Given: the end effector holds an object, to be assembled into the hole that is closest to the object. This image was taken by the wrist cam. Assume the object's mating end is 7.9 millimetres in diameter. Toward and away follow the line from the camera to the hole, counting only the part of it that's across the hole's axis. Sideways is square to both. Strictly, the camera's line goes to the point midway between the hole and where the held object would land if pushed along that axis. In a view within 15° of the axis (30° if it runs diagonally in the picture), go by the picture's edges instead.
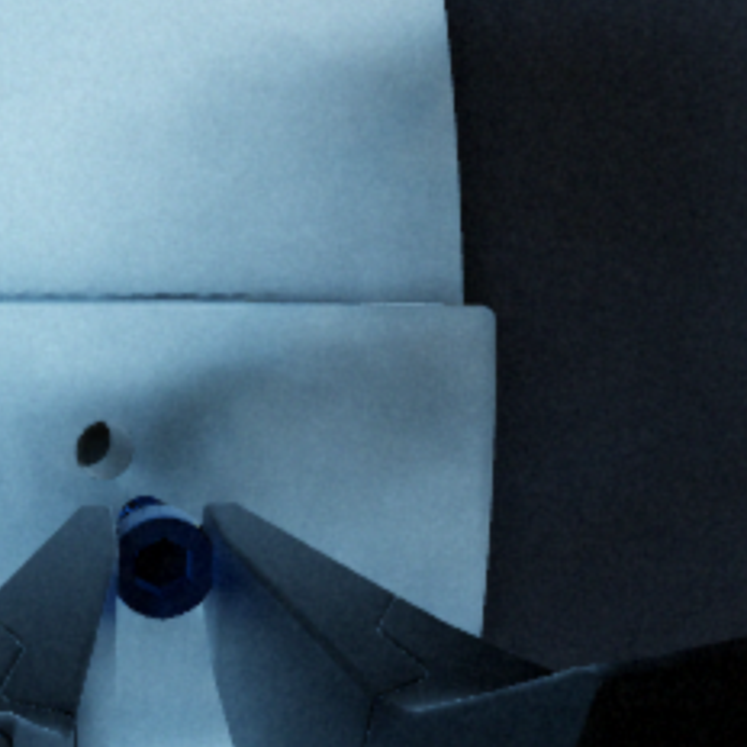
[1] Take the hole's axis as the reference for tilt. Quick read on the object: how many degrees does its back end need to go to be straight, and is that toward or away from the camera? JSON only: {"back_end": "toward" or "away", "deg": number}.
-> {"back_end": "away", "deg": 11}

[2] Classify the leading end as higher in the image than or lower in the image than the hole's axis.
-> lower

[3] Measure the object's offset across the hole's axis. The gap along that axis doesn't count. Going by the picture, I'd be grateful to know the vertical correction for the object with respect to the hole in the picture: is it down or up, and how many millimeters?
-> Up, 6 mm

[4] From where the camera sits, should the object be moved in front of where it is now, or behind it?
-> in front

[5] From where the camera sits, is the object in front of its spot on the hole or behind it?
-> behind
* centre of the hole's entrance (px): (105, 450)
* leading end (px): (144, 521)
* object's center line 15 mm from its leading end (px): (153, 544)
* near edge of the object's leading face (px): (121, 507)
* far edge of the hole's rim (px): (129, 465)
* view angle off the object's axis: 12°
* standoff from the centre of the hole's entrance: 9 mm
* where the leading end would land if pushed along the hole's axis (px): (127, 509)
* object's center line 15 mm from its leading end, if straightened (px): (178, 544)
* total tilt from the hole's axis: 12°
